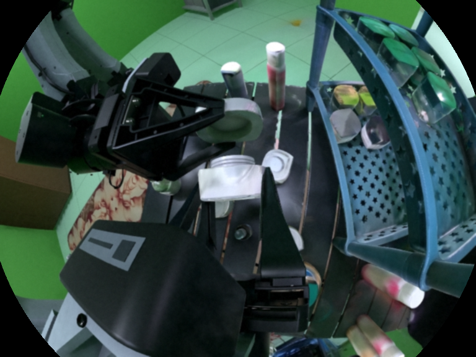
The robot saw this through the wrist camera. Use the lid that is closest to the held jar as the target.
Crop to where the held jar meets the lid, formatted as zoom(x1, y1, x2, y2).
zoom(150, 100, 280, 230)
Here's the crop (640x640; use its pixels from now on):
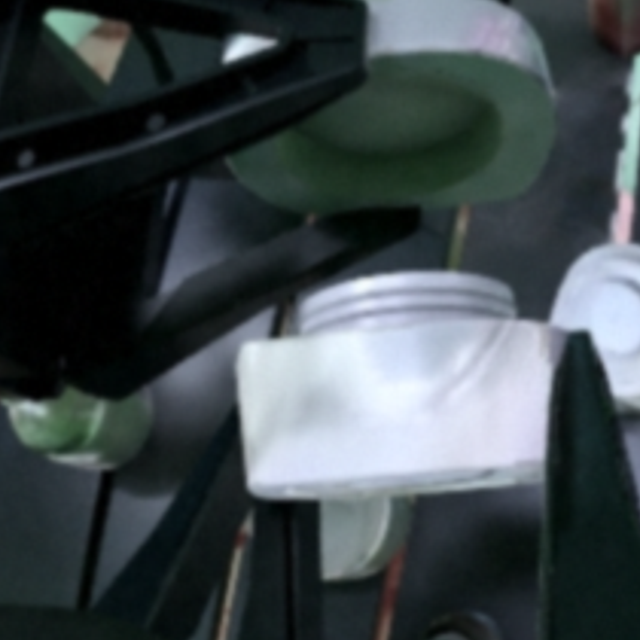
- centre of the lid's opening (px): (391, 145)
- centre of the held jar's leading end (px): (405, 306)
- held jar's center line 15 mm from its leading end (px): (412, 394)
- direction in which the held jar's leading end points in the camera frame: [-0.08, -0.98, 0.18]
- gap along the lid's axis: 24.5 mm
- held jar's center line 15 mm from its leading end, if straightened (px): (413, 392)
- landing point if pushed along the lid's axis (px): (394, 178)
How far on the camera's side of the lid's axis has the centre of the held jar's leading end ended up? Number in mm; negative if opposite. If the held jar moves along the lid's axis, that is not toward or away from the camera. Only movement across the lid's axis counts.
-11.3
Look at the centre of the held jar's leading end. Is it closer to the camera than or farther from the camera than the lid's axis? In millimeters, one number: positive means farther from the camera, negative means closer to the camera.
11.3
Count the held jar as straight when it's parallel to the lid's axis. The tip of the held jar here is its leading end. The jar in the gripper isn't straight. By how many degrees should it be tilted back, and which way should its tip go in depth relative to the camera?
5°, tip away from the camera
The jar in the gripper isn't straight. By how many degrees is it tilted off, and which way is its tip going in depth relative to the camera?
5°, tip toward the camera
